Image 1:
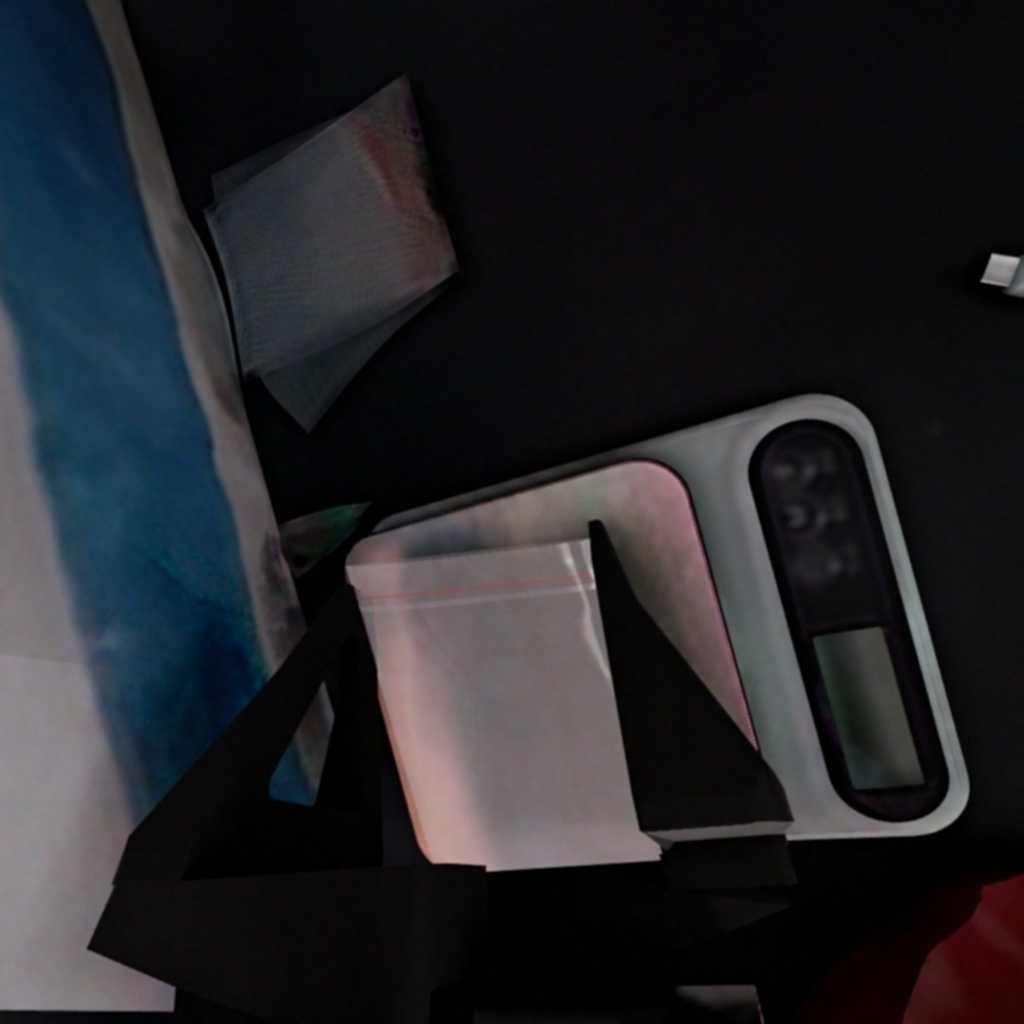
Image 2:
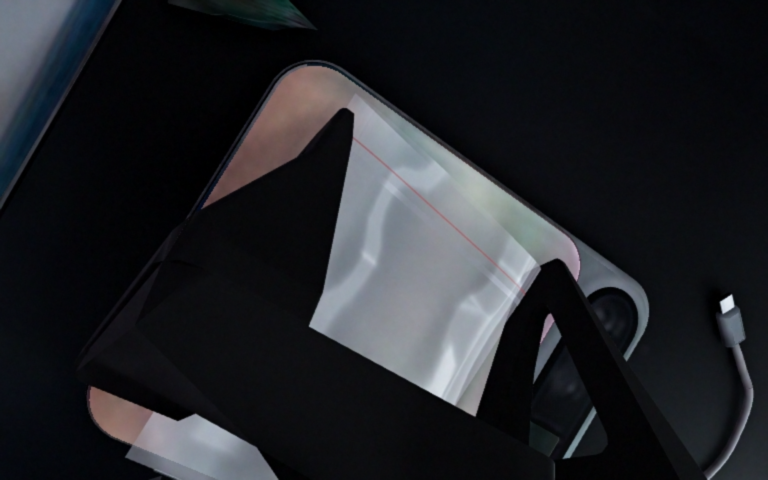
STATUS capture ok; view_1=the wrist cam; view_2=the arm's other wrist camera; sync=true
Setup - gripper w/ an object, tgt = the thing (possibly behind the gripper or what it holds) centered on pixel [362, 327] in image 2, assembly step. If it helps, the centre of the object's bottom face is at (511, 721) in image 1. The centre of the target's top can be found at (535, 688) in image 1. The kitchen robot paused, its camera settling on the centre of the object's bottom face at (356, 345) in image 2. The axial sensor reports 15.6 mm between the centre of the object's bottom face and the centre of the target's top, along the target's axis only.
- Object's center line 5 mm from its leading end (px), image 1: (507, 730)
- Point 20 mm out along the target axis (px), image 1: (517, 716)
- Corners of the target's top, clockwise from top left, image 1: (333, 543), (677, 445), (793, 872), (424, 878)
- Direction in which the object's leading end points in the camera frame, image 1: [0.23, -0.11, 0.97]
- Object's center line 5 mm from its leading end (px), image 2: (361, 352)
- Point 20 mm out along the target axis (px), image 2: (378, 347)
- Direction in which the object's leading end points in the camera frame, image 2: [-0.30, -0.20, 0.93]
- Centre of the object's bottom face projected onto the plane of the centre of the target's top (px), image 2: (346, 329)
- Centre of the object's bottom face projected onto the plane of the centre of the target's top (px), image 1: (526, 698)

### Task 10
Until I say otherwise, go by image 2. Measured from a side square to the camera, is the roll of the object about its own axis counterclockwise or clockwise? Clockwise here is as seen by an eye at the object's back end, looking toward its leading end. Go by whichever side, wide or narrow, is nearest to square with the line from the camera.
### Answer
Counterclockwise

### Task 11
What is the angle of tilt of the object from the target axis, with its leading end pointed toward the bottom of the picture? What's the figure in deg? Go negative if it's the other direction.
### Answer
-4

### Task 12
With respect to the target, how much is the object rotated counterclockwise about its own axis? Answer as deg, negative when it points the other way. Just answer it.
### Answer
-1

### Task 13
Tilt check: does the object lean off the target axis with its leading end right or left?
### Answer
Left

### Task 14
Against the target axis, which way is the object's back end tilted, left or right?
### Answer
Right

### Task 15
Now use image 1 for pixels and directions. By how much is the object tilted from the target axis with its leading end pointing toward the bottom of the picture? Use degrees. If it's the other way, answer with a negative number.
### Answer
-1

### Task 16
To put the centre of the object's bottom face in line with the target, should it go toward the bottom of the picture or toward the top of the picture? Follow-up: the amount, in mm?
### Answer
Up, 4.1 mm

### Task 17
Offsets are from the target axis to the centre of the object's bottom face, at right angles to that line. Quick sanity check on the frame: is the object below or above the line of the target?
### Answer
Below
